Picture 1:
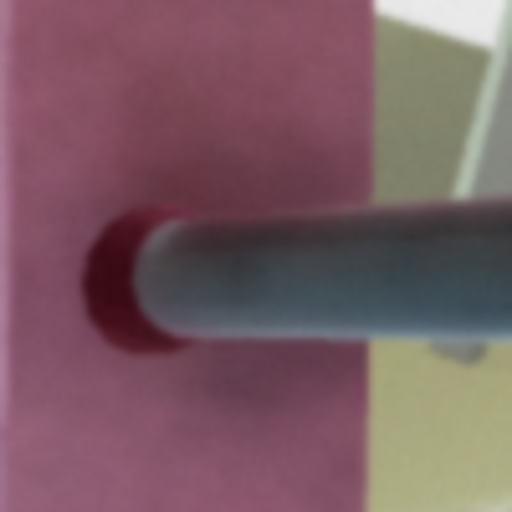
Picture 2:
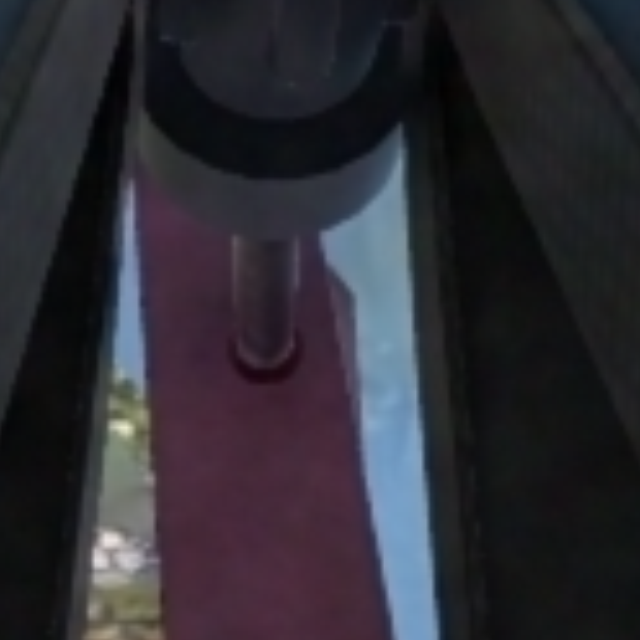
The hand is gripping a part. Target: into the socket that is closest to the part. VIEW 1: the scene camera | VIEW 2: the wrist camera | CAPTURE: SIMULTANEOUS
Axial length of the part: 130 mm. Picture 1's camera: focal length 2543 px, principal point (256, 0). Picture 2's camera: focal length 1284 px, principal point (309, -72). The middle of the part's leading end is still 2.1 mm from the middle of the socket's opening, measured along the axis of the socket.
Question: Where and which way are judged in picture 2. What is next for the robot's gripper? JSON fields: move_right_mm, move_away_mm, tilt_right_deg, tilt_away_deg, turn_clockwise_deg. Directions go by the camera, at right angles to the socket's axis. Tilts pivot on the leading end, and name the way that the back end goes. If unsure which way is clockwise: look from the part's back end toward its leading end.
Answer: {"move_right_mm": 0.2, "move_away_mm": 0.4, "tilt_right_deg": -1, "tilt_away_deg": 8, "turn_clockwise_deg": 0}

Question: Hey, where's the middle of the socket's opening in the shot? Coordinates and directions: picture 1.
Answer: (155, 280)

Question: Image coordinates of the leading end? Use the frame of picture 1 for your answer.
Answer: (175, 277)

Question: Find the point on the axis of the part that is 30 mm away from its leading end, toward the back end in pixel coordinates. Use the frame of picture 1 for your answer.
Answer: (449, 268)

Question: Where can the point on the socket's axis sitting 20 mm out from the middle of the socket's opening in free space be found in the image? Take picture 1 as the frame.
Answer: (321, 334)

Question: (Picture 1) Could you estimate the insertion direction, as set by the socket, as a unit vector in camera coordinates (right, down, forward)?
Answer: [-0.44, -0.03, 0.90]

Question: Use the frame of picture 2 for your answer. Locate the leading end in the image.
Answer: (264, 344)

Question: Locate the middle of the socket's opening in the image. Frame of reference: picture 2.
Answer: (265, 349)

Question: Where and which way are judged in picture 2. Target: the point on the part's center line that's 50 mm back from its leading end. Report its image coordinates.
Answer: (279, 138)

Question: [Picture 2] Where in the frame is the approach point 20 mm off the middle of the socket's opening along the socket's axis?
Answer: (267, 257)

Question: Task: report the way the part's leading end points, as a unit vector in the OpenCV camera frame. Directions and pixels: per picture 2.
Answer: [-0.05, 0.60, 0.80]

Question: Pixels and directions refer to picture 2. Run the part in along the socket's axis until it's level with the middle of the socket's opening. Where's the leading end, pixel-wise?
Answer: (264, 352)

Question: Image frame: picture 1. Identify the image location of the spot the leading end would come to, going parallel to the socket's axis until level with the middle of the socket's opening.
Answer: (159, 272)

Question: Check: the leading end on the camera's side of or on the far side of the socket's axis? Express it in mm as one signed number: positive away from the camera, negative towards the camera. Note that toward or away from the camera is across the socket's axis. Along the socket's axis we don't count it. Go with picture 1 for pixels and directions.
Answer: 0.1
